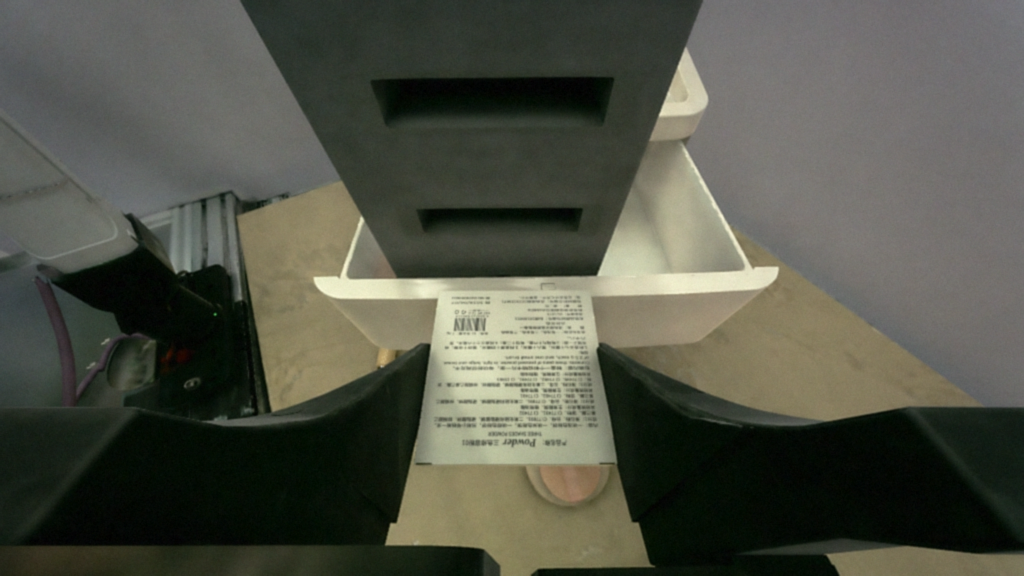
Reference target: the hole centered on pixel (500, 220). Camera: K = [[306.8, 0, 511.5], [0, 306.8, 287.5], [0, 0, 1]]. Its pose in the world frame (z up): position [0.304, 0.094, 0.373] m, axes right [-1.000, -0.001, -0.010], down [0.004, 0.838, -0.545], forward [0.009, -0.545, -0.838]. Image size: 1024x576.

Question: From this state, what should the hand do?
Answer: Shift the grasped item 7.8 mm left and 31.4 mm to the near side. Then slide it straight in.
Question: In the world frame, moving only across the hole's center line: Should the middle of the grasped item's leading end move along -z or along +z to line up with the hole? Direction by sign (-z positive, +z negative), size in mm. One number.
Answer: -31.7
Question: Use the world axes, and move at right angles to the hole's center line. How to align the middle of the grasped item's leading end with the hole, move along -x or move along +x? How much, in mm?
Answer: 6.9 mm +x
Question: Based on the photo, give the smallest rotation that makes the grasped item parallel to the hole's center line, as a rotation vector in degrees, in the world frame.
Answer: [1, 0, 0]
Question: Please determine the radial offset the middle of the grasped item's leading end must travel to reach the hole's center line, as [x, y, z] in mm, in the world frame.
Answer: [6.9, 0.0, 31.7]
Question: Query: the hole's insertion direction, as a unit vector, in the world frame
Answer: [0.00, -1.00, 0.00]
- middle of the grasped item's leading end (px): (514,297)
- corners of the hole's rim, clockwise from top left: (415,208), (583,207), (577,231), (424,232)
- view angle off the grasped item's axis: 60°
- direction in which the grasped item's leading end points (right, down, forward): [0.00, -0.85, 0.53]
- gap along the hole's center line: 24.6 mm
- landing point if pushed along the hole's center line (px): (514,260)
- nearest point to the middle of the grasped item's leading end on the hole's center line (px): (498,260)
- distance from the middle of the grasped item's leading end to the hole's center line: 32.4 mm
